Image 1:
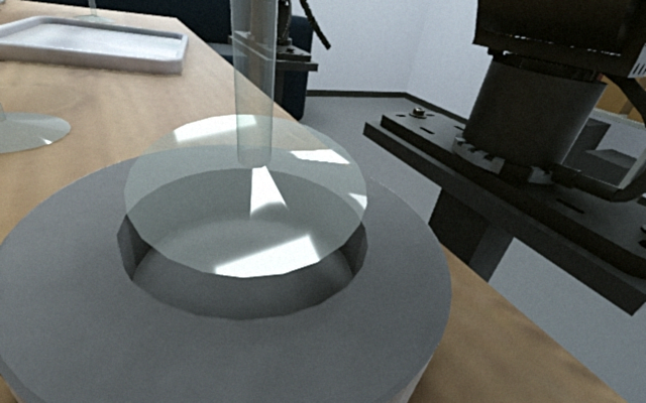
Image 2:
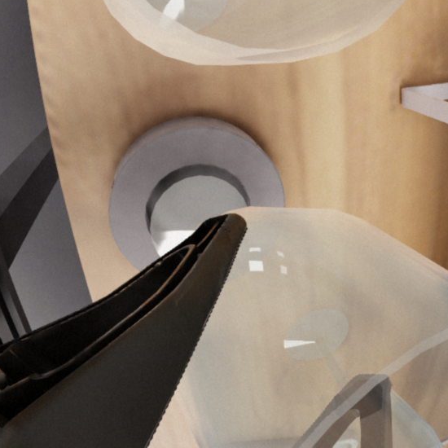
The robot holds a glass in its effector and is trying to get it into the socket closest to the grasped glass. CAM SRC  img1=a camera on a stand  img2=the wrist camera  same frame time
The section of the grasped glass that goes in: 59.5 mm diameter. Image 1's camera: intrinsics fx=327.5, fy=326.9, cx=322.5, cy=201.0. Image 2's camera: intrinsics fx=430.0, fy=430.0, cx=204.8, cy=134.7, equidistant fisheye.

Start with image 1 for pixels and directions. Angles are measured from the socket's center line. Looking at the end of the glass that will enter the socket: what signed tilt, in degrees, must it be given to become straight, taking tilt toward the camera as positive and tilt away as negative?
13°
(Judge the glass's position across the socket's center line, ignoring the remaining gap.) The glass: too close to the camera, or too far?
Too far
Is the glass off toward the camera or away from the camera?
away from the camera
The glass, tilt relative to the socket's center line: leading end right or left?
right
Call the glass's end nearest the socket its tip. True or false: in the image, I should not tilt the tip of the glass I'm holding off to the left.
False
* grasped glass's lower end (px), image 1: (254, 176)
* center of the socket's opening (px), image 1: (252, 221)
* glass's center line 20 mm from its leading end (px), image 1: (254, 107)
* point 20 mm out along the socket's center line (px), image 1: (255, 157)
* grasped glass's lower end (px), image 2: (201, 226)
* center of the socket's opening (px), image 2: (198, 214)
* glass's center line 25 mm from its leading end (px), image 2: (210, 236)
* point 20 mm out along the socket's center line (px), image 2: (202, 229)
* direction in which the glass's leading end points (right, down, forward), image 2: [-0.20, -0.03, 0.98]
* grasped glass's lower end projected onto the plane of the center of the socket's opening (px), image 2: (198, 216)
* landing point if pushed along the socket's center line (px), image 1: (252, 220)
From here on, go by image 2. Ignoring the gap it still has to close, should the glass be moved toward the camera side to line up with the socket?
Yes
